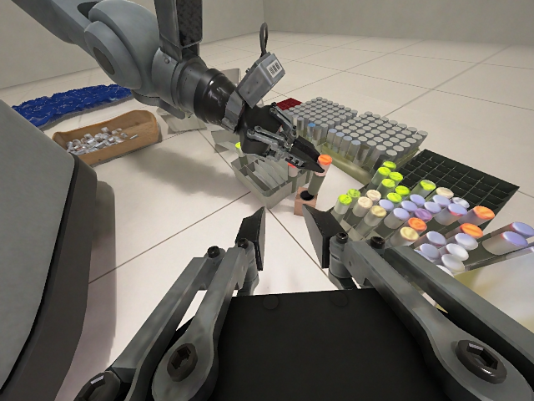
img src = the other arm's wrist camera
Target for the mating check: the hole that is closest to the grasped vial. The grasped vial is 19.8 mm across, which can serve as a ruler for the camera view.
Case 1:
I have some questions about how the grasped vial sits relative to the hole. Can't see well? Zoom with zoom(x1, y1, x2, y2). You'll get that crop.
zoom(250, 140, 350, 240)
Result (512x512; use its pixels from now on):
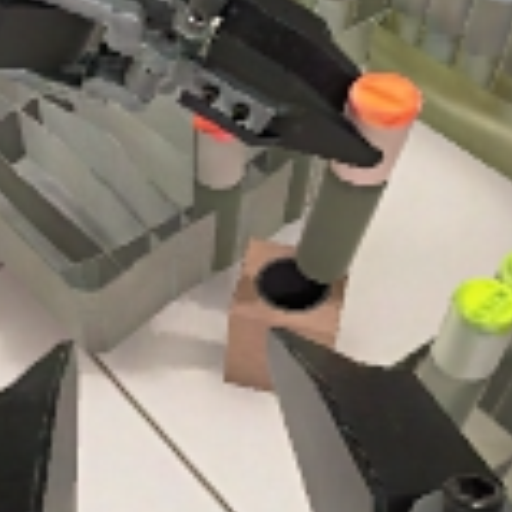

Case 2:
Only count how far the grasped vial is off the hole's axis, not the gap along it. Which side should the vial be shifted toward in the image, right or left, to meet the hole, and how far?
Left, 8.4 mm

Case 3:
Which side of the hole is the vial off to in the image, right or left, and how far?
Right, 8.4 mm

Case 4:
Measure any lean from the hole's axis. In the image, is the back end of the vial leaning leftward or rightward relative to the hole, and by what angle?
Rightward, 6°

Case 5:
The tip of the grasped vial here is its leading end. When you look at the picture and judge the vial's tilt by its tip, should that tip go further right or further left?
The tip should go further right.

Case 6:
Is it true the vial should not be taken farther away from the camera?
Yes

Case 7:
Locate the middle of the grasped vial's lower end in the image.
(321, 262)

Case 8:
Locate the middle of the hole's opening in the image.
(292, 284)

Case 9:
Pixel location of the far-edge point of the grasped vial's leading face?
(324, 242)

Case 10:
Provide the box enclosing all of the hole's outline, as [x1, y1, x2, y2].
[259, 259, 326, 309]

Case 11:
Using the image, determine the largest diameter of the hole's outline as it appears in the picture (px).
67 px

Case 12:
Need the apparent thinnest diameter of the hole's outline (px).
50 px

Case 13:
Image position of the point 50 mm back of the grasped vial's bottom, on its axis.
(360, 164)

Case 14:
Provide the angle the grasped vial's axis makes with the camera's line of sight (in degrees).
40°

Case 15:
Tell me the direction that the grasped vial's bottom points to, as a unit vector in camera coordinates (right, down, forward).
[0.00, 0.56, 0.83]

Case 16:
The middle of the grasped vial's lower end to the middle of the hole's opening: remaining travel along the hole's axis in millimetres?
2.6 mm

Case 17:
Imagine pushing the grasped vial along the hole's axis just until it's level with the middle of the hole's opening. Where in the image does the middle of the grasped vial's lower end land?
(320, 267)
